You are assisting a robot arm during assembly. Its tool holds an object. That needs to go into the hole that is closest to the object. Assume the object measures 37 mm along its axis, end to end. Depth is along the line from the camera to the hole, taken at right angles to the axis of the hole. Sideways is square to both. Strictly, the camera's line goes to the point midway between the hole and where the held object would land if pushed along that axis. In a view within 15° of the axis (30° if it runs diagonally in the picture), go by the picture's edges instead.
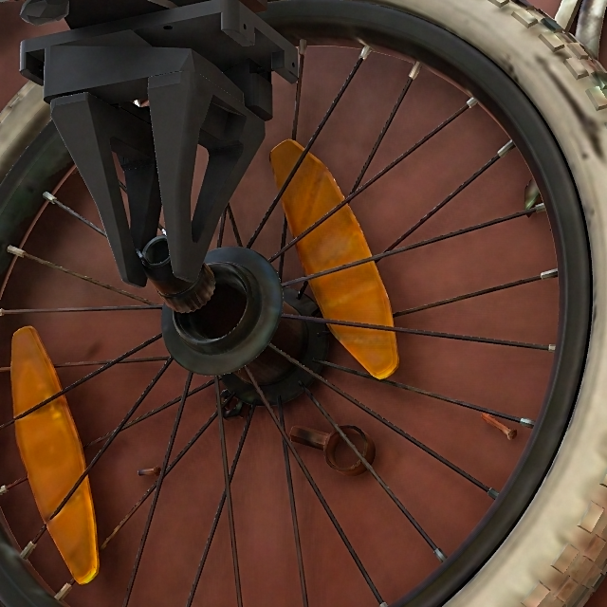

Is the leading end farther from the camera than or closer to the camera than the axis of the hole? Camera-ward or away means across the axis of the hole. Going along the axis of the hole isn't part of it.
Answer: farther
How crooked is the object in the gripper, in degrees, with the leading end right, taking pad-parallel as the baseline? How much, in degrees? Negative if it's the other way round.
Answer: -1
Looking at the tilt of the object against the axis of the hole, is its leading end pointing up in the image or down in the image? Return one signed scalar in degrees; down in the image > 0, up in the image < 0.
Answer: 10
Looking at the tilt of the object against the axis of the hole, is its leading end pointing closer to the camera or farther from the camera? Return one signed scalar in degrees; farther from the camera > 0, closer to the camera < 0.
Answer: -7
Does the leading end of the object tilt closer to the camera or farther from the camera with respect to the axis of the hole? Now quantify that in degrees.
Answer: 7° closer
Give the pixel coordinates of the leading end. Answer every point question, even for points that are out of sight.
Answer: x=192, y=291
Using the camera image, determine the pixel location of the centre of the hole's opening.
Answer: x=210, y=302
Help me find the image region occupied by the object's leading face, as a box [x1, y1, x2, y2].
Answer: [168, 269, 217, 314]
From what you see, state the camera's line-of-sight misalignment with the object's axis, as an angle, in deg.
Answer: 44
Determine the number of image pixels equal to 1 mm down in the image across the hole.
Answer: 2.3
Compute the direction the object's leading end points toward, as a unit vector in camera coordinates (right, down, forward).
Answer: [0.39, 0.53, 0.76]
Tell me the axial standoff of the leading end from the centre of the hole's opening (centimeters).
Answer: 0.8
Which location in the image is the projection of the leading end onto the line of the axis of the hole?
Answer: x=202, y=296
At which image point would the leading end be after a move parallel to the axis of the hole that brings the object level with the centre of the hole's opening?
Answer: x=201, y=298
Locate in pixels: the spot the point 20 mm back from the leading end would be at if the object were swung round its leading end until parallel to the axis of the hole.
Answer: x=169, y=275
